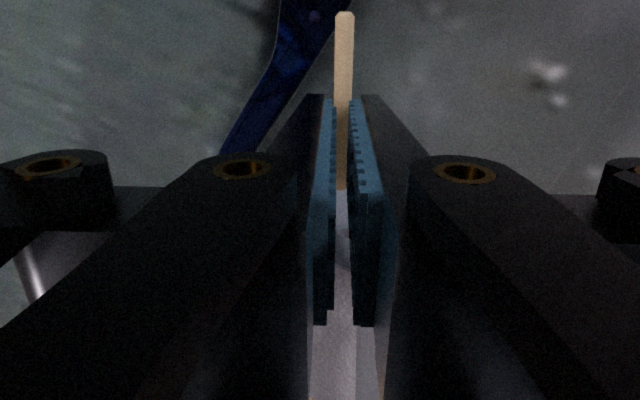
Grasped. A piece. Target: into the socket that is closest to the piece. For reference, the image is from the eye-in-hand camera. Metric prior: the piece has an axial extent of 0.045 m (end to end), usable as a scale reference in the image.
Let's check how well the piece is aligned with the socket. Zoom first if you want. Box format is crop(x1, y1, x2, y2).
crop(210, 40, 420, 250)
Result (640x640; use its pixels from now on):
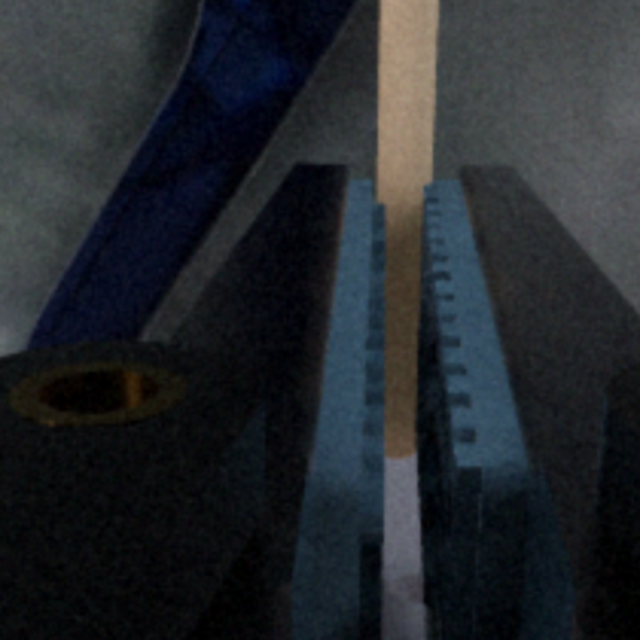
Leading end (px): [397, 453]
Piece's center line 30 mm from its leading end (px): [406, 114]
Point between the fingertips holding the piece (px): [401, 311]
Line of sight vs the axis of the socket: 64°
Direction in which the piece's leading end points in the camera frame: [0.00, 0.90, 0.44]
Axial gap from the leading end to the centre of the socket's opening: 13.6 mm
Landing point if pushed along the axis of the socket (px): [397, 588]
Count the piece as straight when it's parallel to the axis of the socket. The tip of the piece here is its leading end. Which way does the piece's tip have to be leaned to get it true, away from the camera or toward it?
Toward
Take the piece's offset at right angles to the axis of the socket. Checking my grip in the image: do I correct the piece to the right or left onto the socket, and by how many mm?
Right, 2.7 mm
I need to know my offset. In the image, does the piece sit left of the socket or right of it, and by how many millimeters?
Left of it, 2.7 mm
